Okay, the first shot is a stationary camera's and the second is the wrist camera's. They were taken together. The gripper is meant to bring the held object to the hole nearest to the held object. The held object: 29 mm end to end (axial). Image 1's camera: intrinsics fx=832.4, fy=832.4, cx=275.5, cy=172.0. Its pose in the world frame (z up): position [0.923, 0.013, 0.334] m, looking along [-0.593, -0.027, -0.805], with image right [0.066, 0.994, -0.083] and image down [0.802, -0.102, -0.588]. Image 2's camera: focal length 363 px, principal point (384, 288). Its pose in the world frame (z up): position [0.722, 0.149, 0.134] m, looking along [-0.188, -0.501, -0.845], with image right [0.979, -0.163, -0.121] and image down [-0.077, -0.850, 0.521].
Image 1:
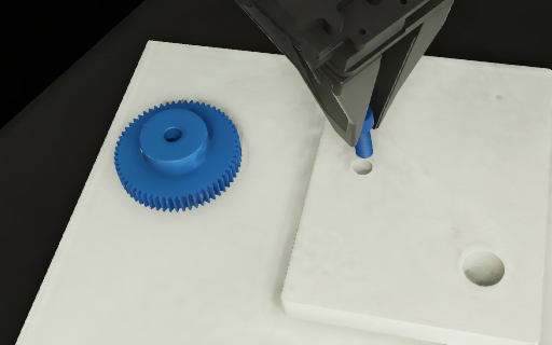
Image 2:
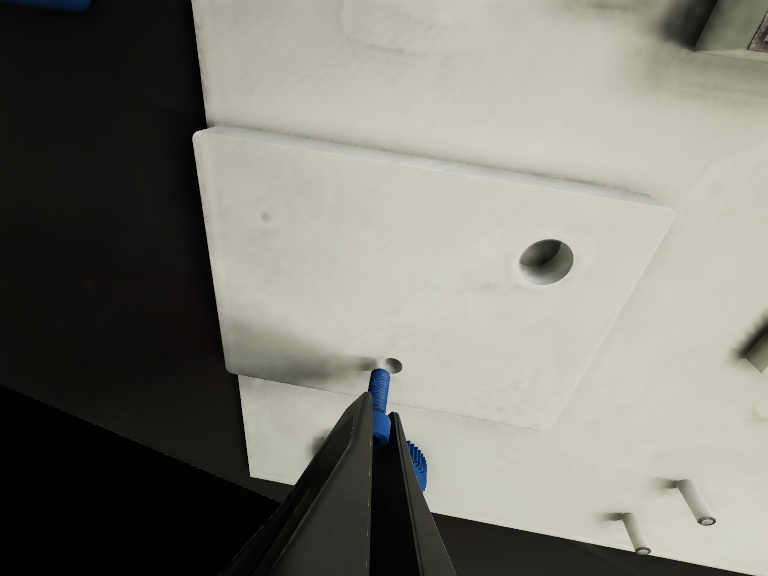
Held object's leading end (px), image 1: (364, 152)
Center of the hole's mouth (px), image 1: (362, 166)
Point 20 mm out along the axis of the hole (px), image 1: (362, 140)
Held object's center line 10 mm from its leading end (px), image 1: (362, 138)
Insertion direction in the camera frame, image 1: [0.08, 0.59, 0.80]
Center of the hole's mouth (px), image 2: (391, 366)
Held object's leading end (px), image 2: (380, 374)
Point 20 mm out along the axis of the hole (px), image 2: (386, 403)
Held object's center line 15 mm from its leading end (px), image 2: (375, 406)
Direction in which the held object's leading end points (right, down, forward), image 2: [0.12, -0.61, 0.78]
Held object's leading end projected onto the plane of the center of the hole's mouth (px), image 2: (382, 364)
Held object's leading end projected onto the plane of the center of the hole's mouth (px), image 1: (364, 160)

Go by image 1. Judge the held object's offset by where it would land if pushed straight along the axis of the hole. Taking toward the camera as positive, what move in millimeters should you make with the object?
4 mm

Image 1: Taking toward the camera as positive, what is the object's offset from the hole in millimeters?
-4 mm

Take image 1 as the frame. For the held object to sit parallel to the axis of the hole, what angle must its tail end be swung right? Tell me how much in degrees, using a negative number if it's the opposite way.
+6.2

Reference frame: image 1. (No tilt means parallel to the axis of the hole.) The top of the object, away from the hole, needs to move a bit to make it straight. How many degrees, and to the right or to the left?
6.2° to the right
